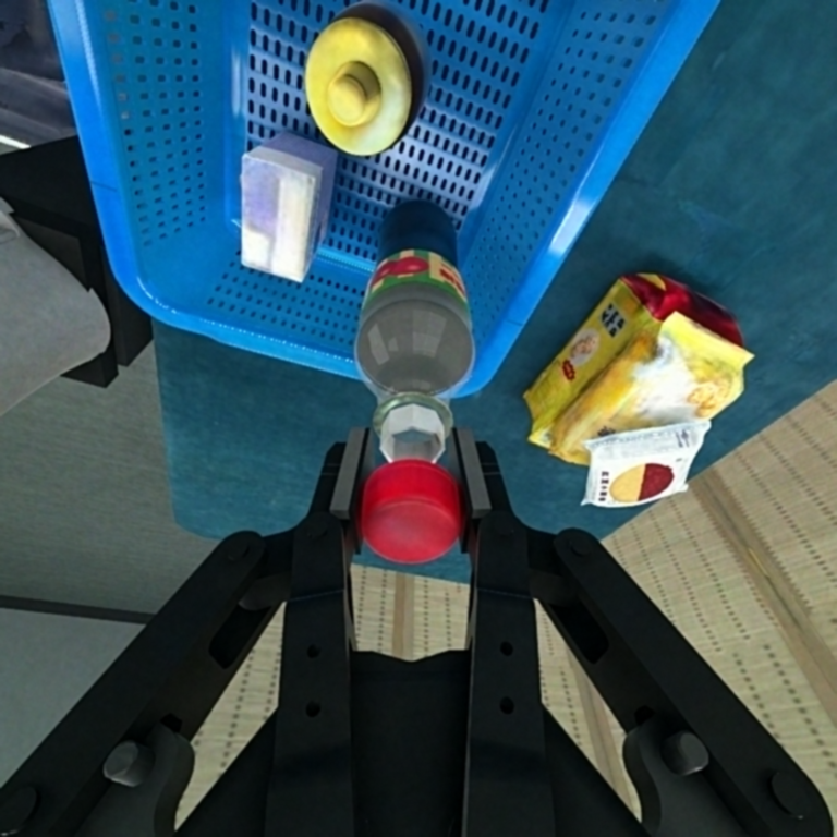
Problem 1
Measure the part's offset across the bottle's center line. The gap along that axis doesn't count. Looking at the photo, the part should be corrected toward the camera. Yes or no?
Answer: No
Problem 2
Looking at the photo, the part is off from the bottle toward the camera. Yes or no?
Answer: Yes
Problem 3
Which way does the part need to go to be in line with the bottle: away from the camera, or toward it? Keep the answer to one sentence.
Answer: It needs to go away from the camera.
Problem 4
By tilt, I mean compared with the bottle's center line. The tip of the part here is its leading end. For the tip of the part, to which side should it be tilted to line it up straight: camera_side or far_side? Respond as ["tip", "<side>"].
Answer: ["tip", "camera_side"]
